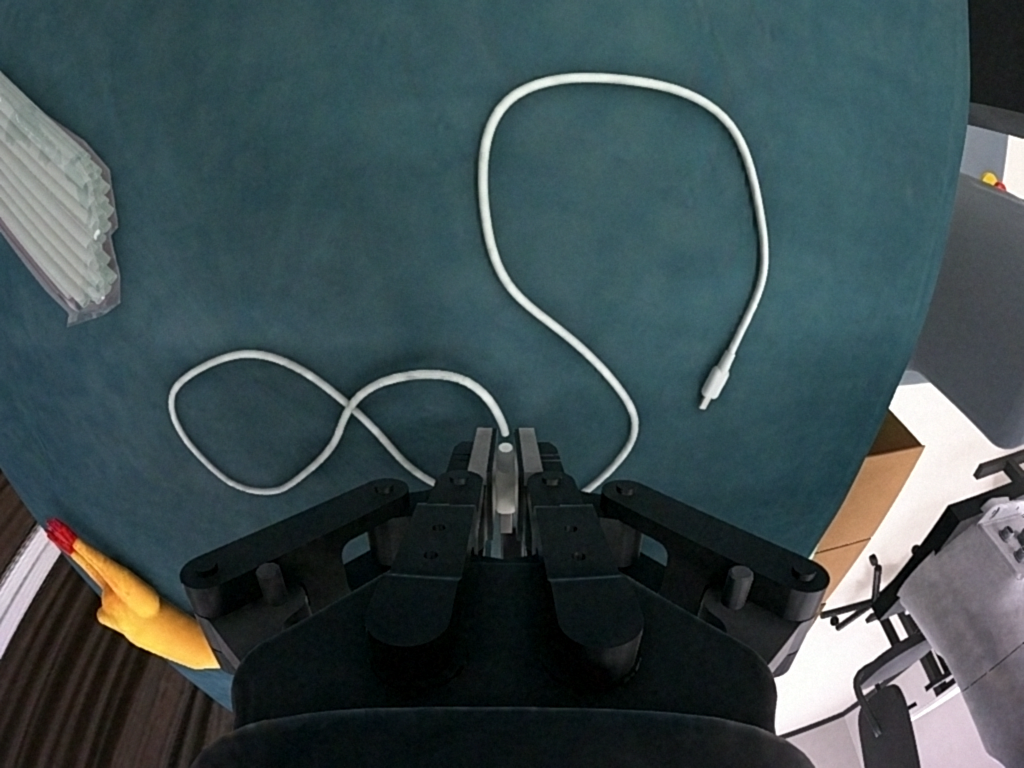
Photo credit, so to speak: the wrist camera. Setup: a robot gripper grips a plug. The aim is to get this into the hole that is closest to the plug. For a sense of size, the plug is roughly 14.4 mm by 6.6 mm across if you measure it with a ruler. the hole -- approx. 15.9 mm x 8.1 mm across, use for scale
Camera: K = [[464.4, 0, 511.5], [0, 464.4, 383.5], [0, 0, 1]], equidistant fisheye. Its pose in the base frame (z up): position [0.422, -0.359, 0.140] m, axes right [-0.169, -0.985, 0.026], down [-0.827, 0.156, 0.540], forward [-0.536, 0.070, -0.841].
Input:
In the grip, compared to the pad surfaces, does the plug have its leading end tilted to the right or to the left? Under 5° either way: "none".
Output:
none

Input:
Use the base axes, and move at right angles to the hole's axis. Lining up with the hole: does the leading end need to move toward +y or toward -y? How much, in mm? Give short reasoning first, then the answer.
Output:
Move to the right ≈ 2.5 mm, along [-0.17, -0.99, 0.01]
Move away from the viewer ≈ -0.1 mm, along [0.00, -0.01, -1.00]
y: 2.5 × -0.99 + -0.1 × -0.01 = -2.5 mm
Answer: -y, 2.5 mm

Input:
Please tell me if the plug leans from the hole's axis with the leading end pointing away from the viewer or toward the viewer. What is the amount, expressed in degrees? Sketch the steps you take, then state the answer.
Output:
If it were straight, the plug would be seen about 41° from end-on
It's seen about 36° from end-on
Its tail end leans 41 - 36 = 5° toward the viewer, so its leading end points away from the viewer
Answer: away, 5°

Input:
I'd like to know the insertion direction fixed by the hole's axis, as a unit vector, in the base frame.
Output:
[-0.99, 0.17, 0.00]

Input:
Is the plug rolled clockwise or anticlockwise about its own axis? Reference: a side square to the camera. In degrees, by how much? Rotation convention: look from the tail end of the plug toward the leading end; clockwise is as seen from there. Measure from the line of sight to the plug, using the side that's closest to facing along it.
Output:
anticlockwise, 2°

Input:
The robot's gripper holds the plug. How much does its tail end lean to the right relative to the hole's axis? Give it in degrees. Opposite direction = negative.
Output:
1

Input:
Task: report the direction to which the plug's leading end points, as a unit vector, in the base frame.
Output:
[-0.98, 0.18, -0.08]

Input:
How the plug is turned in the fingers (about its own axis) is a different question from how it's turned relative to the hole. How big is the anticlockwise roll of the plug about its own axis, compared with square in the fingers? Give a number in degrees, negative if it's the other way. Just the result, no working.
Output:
2

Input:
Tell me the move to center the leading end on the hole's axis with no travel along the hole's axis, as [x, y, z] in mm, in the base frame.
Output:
[-0.4, -2.5, 0.2]
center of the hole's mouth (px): (512, 543)
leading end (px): (505, 519)
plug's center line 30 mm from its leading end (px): (505, 462)
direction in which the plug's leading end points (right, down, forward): [-0.01, 0.80, 0.61]
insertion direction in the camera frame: [0.00, 0.84, 0.54]
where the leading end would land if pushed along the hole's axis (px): (505, 543)
